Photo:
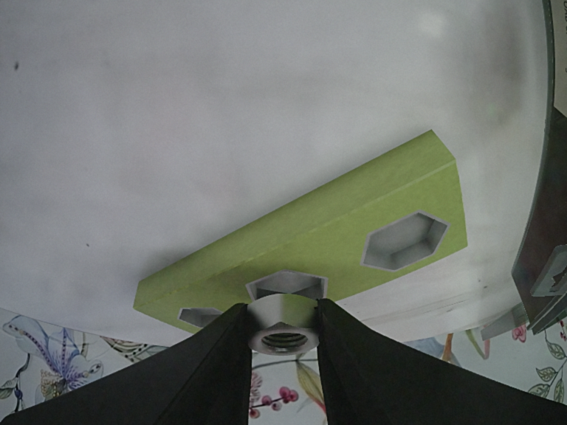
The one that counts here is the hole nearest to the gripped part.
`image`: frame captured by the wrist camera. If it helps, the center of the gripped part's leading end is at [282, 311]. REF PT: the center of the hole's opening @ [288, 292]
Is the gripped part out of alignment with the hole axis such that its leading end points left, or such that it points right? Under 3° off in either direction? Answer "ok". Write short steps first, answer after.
Leading end at [282, 311]
10 mm back along its center line: [284, 338]
If it were straight, that would be at [284, 339]
The difference has a component of 0.3 px left
At about 3.16 px/mm, that's 0.3 / 3.16 = 0.1 mm
Its tail end leans asin(0.1 / 10) = 1° that way, so its leading end points right
=> ok
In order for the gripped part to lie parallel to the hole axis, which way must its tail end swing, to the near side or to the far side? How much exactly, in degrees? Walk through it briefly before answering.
If it were straight, the gripped part would be seen about 67° from end-on
It's seen about 61° from end-on
Its tail end leans 67 - 61 = 6° to the near side, so its leading end points to the far side
=> 6° to the far side
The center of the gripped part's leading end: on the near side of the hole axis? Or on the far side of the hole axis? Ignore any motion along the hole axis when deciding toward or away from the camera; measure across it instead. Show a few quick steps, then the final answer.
Leading end at [282, 311], hole at [288, 292]
Gap along the axis ≈ 11.4 mm
Pushed straight in, it lands at [281, 282]
Its miss has a component of 10.5 px to the near side
Scale that way ≈ 1.24 px/mm
Offset = 10.5 / 1.24 = 8.5 mm
=> near side
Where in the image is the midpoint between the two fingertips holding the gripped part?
[283, 320]
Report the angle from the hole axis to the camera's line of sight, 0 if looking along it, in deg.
63
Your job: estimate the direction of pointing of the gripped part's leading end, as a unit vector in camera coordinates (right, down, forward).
[-0.04, -0.65, 0.76]
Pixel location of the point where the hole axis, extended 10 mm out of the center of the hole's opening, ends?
[290, 316]
